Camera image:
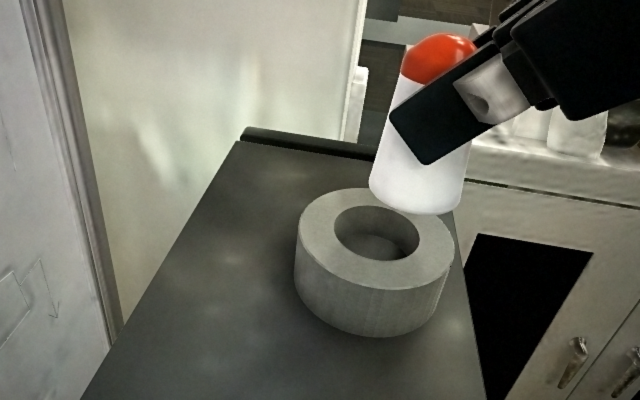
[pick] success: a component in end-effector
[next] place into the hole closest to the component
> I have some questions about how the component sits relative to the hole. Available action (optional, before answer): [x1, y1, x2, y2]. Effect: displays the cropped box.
[210, 0, 590, 380]
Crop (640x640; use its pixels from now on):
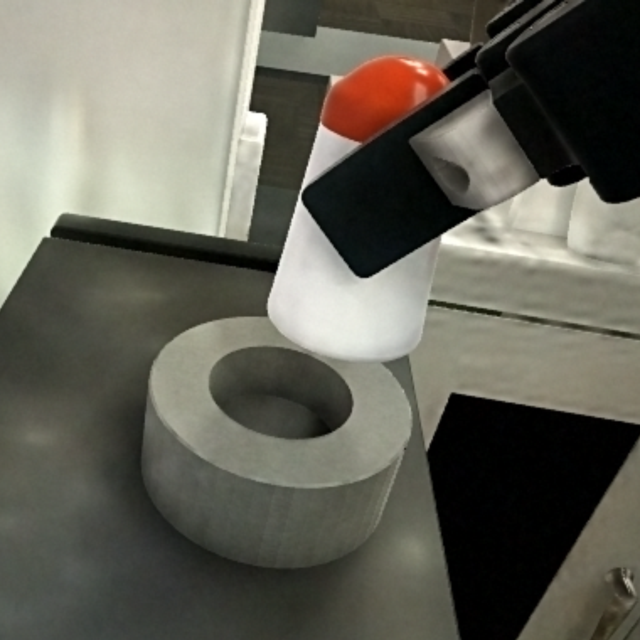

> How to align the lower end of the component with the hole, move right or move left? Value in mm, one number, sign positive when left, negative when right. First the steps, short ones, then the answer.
Leading end at [341, 325], hole at [280, 389]
Gap along the axis ≈ 22.0 mm
Pushed straight in, it lands at [322, 397]
Its miss has a component of 42.5 px right
Scale that way ≈ 4.05 px/mm
Offset = 42.5 / 4.05 = 10.5 mm
So: 10.5

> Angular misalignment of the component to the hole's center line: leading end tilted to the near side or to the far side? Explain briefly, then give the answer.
Leading end at [341, 325]
50 mm back along its center line: [395, 110]
If it were straight, that would be at [396, 116]
The difference has a component of 7.0 px to the far side
At about 1.56 px/mm, that's 7.0 / 1.56 = 4.5 mm
Its top leans asin(4.5 / 50) = 5° that way, so its leading end points to the near side
So: Near side
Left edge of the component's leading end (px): [267, 308]
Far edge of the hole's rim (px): [291, 349]
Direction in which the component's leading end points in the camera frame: [-0.12, 0.86, 0.50]
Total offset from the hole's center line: 10.5 mm
